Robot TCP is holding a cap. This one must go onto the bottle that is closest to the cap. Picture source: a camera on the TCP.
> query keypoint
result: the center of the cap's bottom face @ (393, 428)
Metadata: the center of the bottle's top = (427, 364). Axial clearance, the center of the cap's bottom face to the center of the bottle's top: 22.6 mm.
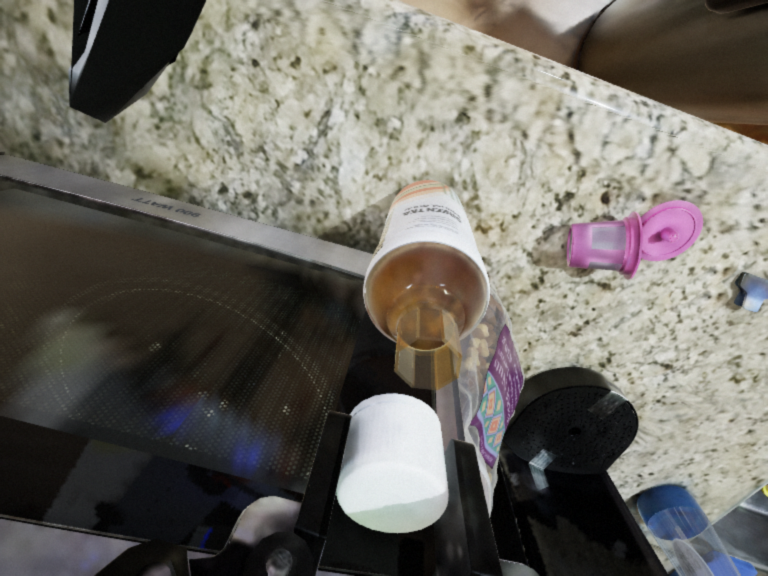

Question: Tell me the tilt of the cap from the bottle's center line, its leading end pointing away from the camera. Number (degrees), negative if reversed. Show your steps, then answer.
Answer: If it were straight, the cap would be seen about 48° from end-on
It's seen about 49° from end-on
Its back end leans 49 - 48 = 1° away from the camera, so its leading end points towards the camera
Answer: -1
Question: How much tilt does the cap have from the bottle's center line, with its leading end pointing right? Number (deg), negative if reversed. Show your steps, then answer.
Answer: Leading end at (393, 428)
20 mm back along its center line: (388, 486)
If it were straight, that would be at (388, 485)
The difference has a component of 0.4 px right
At about 3.62 px/mm, that's 0.4 / 3.62 = 0.1 mm
Its back end leans asin(0.1 / 20) = 0° that way
Answer: 0
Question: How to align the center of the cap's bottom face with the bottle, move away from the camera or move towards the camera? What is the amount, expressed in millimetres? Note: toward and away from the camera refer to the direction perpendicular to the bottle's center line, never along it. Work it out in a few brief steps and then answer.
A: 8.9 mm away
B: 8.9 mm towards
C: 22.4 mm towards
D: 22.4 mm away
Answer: Leading end at (393, 428), bottle at (427, 364)
Gap along the axis ≈ 22.6 mm
Pushed straight on, it lands at (397, 381)
Its miss has a component of 18.7 px away from the camera
Scale that way ≈ 2.1 px/mm
Offset = 18.7 / 2.1 = 8.9 mm
Answer: B
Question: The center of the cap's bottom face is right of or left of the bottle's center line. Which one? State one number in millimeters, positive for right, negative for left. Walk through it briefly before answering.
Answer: Leading end at (393, 428), bottle at (427, 364)
Gap along the axis ≈ 22.6 mm
Pushed straight on, it lands at (397, 381)
Its miss has a component of 29.1 px left
Scale that way ≈ 2.67 px/mm
Offset = 29.1 / 2.67 = 10.9 mm
Answer: -10.9
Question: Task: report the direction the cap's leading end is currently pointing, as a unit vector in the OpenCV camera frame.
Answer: [0.09, -0.46, 0.89]
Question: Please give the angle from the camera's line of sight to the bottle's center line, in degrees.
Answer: 38°
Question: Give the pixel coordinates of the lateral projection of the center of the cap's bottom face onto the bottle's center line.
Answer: (428, 410)
